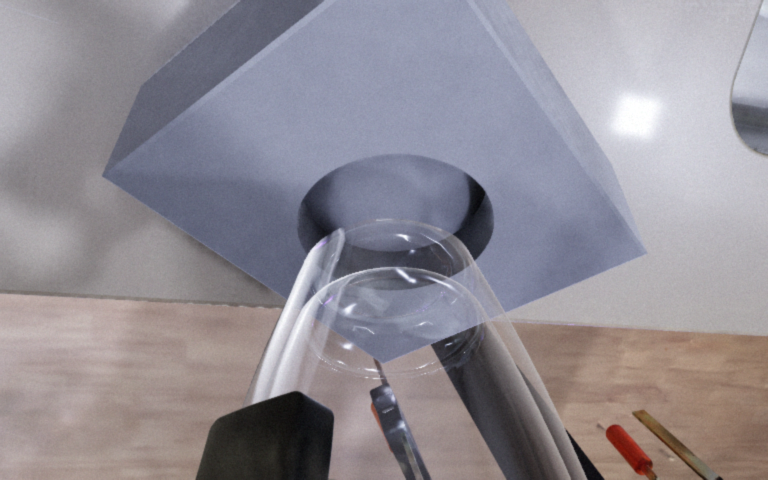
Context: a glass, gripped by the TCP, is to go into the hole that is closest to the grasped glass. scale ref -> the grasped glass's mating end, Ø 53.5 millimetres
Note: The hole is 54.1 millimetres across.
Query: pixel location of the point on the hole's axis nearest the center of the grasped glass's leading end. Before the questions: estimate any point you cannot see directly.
[396, 266]
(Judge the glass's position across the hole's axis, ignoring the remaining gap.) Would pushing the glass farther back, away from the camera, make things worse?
Yes
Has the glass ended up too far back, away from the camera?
Yes
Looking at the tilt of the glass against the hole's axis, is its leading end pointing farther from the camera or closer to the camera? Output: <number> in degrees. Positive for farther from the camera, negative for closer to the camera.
3
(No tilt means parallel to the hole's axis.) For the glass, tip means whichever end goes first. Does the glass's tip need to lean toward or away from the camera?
It needs to lean toward the camera.
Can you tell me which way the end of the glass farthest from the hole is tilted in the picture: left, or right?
Right
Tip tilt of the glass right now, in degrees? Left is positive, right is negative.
+2°
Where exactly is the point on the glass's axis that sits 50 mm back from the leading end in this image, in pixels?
[398, 455]
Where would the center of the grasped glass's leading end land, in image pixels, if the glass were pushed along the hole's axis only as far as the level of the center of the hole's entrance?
[385, 241]
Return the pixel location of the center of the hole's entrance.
[395, 230]
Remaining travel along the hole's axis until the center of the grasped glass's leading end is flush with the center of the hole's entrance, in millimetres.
12.9 mm
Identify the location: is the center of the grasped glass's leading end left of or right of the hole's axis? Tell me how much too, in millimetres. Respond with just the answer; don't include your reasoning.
Left, 3.0 mm
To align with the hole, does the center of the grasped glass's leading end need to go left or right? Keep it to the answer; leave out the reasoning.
Right
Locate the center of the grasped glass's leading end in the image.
[385, 277]
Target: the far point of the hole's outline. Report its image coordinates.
[396, 290]
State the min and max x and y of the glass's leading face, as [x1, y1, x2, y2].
[301, 214, 469, 329]
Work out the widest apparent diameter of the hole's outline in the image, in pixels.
198 px
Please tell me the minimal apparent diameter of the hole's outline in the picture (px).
136 px
